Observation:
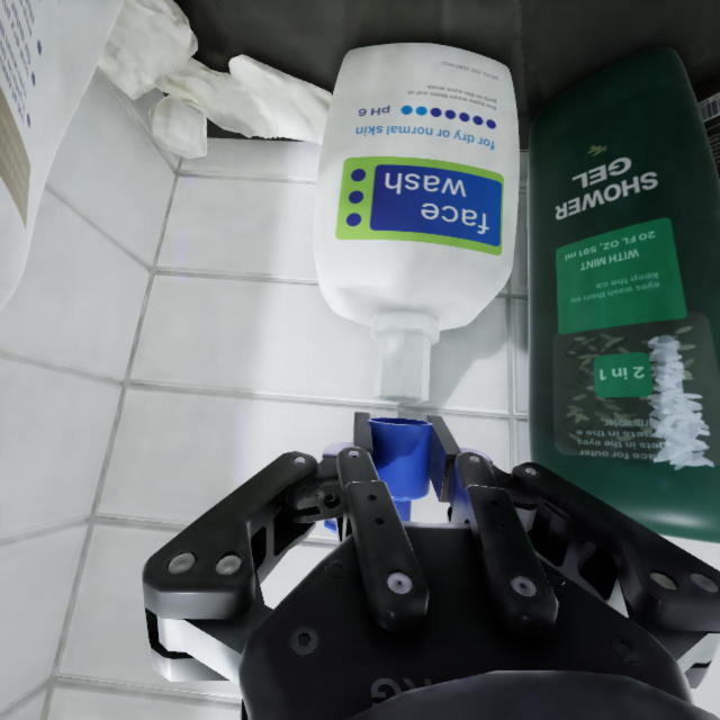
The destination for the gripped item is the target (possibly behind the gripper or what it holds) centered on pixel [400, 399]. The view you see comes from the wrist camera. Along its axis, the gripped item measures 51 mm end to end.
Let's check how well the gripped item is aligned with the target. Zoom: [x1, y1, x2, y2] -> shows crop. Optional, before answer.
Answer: [310, 340, 500, 530]
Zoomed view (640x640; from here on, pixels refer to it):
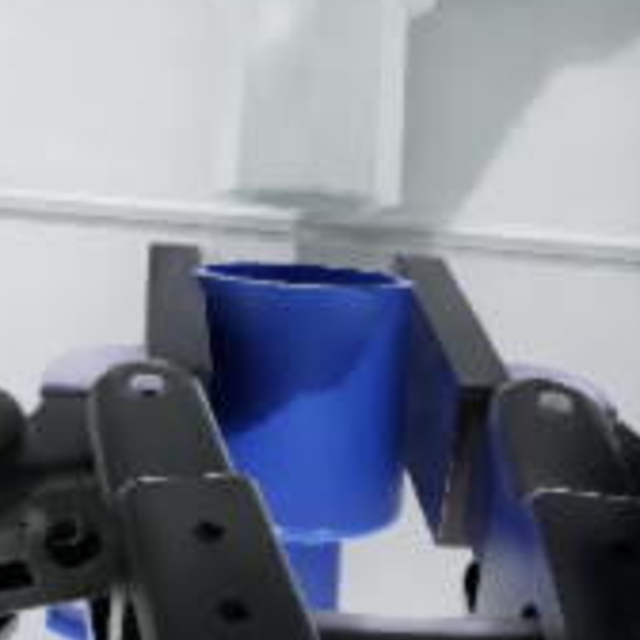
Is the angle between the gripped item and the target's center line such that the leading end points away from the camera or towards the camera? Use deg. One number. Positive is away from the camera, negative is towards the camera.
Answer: -11
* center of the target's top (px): (305, 199)
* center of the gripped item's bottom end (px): (300, 273)
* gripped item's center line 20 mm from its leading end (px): (294, 424)
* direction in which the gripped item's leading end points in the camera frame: [0.05, -1.00, 0.06]
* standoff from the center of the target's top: 10.1 mm
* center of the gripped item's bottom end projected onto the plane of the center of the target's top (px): (305, 199)
